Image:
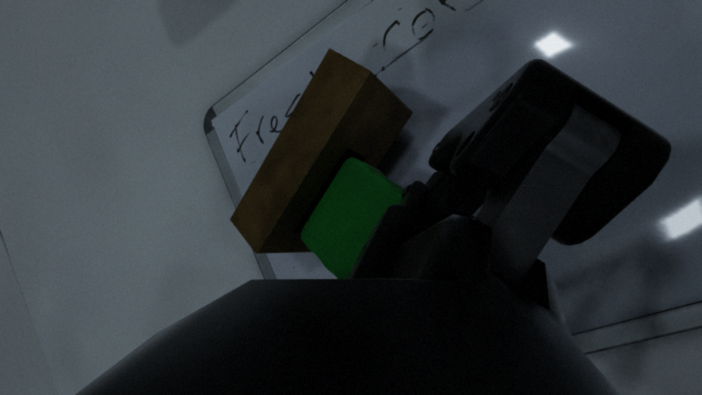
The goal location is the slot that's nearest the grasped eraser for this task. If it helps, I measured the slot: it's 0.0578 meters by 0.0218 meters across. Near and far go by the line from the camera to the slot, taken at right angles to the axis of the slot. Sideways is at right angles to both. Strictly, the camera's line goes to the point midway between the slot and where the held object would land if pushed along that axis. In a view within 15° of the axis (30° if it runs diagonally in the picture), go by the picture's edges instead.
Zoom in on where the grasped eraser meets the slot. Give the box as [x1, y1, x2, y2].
[200, 80, 380, 260]
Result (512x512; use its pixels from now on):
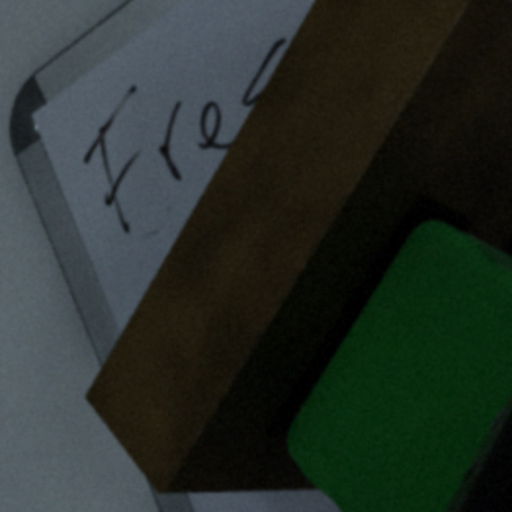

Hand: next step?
Tilt the grasped eraser's rear end 3.7° away from the camera, pivoting on its leading end. Move the grasped eraser 0.6 mm up in the image. Then guide it straight in.

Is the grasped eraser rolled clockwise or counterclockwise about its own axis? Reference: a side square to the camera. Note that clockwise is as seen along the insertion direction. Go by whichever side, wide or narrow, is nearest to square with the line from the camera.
Counterclockwise

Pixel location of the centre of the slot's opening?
(371, 325)

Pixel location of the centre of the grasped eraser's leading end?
(379, 337)

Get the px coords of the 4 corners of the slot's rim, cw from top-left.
(419, 192), (475, 220), (331, 437), (264, 433)

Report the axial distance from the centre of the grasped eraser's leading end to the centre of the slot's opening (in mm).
3.2

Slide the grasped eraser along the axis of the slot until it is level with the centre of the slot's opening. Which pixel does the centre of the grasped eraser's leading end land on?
(369, 328)

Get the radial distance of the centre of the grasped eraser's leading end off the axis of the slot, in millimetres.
0.6

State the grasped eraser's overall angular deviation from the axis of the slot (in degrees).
3.7
